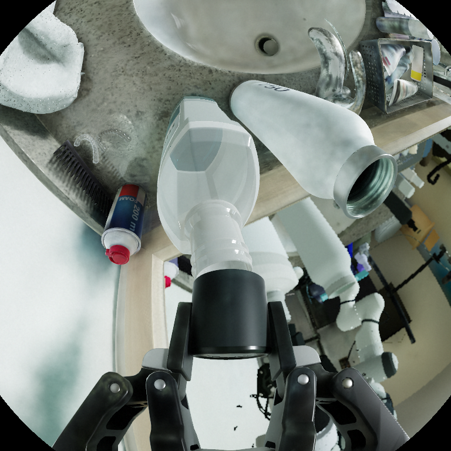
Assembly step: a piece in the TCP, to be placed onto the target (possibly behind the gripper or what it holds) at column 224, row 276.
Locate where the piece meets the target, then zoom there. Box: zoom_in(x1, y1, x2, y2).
zoom_in(150, 210, 290, 350)
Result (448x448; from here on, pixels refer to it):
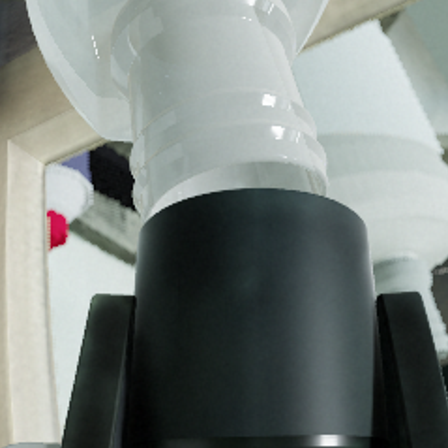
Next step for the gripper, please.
Swing the piece's rear end 11.1 degrees right, pivoting on its leading end. Move the piece 0.40 cm towards the camera. Then push it straight on.
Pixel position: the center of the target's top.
[237, 213]
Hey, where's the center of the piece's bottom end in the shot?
[253, 244]
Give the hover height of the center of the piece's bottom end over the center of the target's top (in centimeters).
0.48
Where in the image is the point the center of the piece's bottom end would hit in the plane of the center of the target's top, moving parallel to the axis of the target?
[247, 221]
